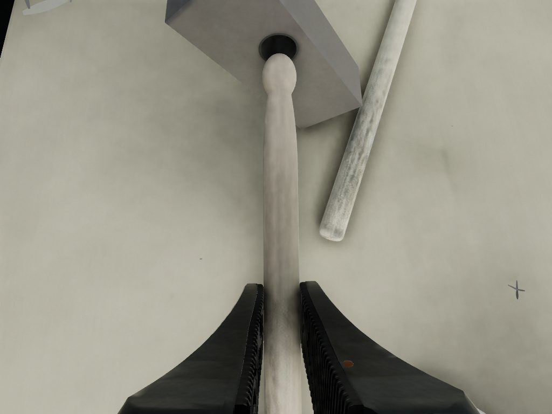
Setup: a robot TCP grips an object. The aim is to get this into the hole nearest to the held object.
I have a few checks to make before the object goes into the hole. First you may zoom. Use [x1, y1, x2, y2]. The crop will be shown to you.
[230, 10, 390, 170]
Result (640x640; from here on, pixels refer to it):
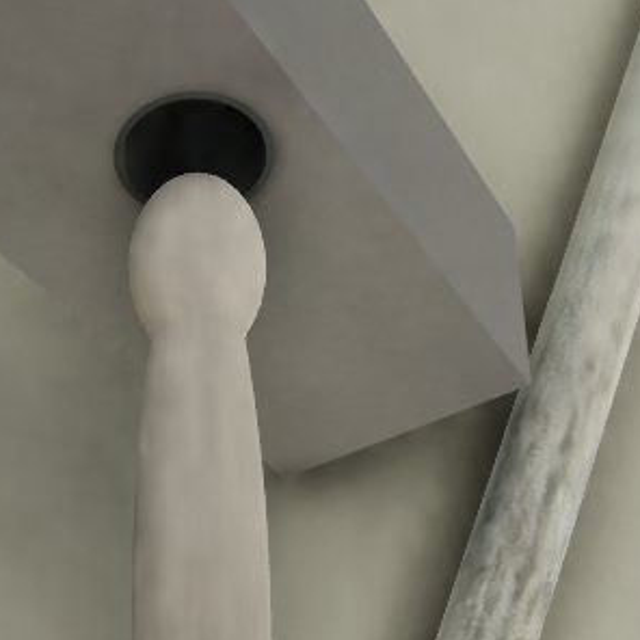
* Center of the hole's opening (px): (194, 158)
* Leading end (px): (196, 181)
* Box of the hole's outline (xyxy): [121, 98, 266, 212]
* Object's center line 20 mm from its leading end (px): (198, 360)
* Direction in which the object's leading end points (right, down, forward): [-0.01, -1.00, 0.09]
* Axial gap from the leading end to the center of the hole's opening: 2.7 mm
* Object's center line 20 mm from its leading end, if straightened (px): (199, 341)
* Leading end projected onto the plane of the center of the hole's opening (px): (195, 161)
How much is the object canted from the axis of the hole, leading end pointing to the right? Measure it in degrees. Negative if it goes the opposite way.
0.6
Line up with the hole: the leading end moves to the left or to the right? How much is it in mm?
0.2 mm left
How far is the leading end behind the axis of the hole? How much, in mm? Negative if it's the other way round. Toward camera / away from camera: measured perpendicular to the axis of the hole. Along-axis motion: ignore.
0.4
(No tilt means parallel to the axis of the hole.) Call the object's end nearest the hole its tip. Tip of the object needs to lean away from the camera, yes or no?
Yes
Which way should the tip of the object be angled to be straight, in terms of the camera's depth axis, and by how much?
Away from the camera, 10.7°
